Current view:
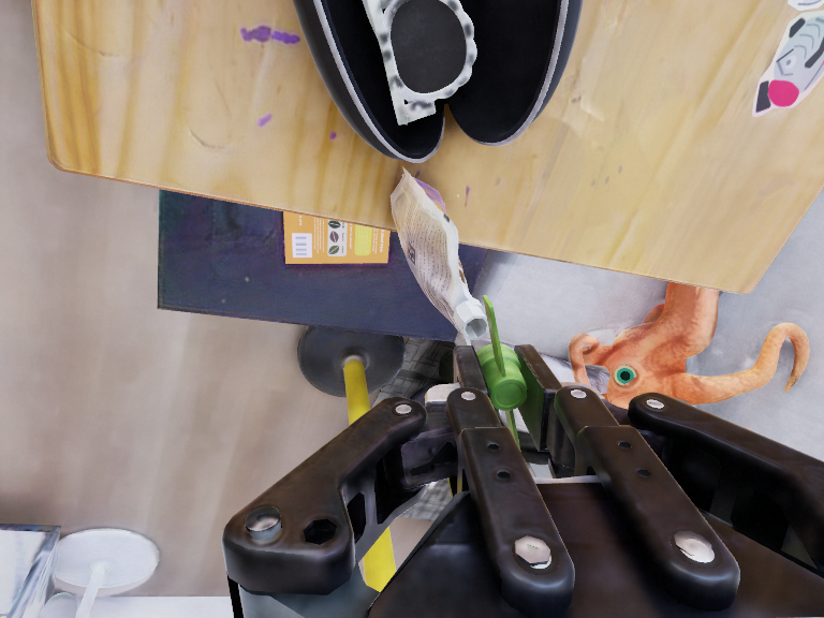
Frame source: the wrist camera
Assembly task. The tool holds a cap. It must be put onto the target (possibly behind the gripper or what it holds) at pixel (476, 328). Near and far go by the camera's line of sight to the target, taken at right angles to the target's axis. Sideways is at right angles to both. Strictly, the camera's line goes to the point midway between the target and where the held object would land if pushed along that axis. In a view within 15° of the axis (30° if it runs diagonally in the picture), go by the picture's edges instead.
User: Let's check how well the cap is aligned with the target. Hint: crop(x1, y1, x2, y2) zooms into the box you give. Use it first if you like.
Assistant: crop(410, 310, 560, 460)
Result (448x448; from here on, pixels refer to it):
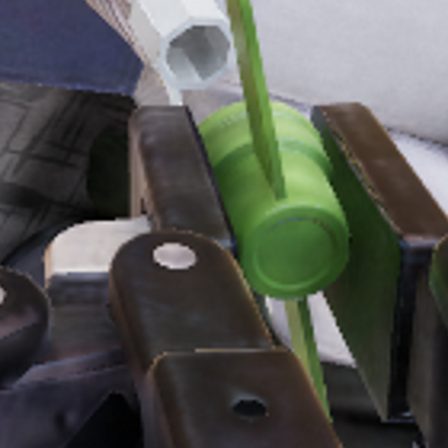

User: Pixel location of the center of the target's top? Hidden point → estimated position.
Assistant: (197, 54)

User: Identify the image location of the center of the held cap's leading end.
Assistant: (249, 163)

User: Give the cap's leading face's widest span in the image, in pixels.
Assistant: 148

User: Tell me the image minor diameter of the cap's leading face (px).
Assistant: 123

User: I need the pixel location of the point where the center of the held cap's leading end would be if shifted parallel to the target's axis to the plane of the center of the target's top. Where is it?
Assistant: (187, 61)

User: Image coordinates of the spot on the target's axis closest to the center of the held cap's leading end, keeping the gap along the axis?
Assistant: (260, 155)

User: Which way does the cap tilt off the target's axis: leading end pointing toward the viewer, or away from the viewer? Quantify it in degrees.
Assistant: 10° away

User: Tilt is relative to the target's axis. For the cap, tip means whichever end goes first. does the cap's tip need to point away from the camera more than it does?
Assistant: no

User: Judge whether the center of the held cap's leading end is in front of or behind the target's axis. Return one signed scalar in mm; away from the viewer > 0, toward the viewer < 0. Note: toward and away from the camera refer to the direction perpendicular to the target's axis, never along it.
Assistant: +0.2
